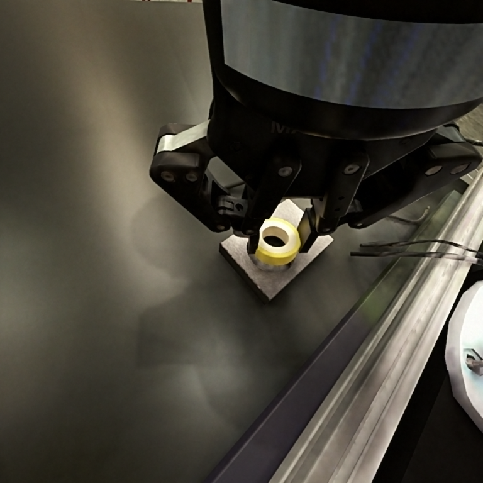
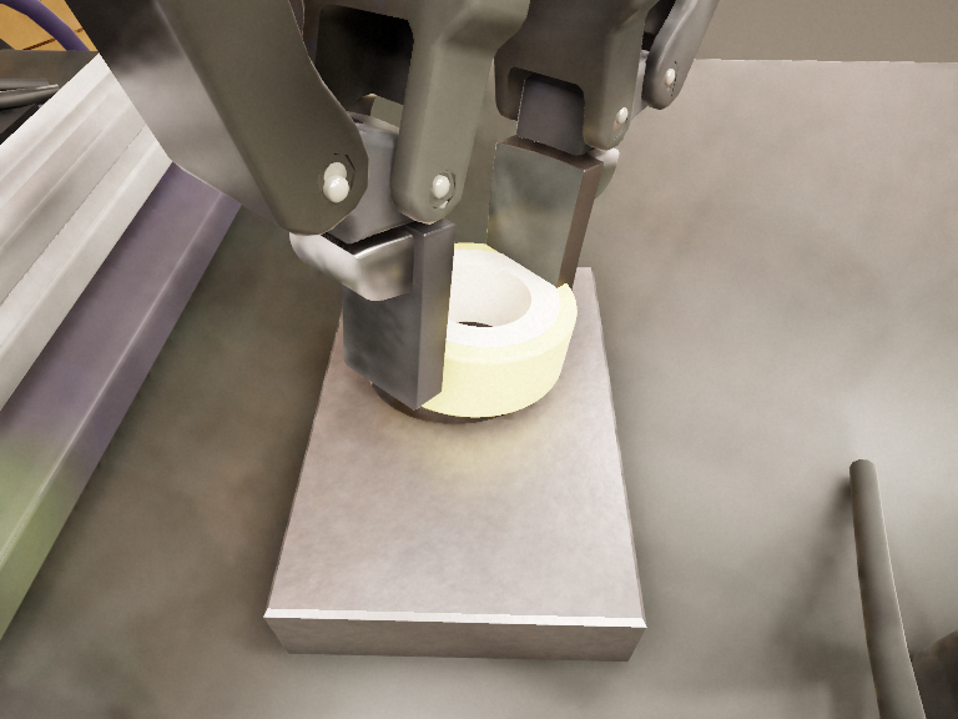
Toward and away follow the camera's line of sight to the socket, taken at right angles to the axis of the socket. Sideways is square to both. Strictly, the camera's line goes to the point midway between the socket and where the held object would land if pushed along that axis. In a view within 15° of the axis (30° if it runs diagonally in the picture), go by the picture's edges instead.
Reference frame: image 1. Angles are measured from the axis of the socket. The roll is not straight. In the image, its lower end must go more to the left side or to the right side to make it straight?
left
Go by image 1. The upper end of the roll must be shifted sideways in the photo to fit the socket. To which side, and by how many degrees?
Right, 8.4°
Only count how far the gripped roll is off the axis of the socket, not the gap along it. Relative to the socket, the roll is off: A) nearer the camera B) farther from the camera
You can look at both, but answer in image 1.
B
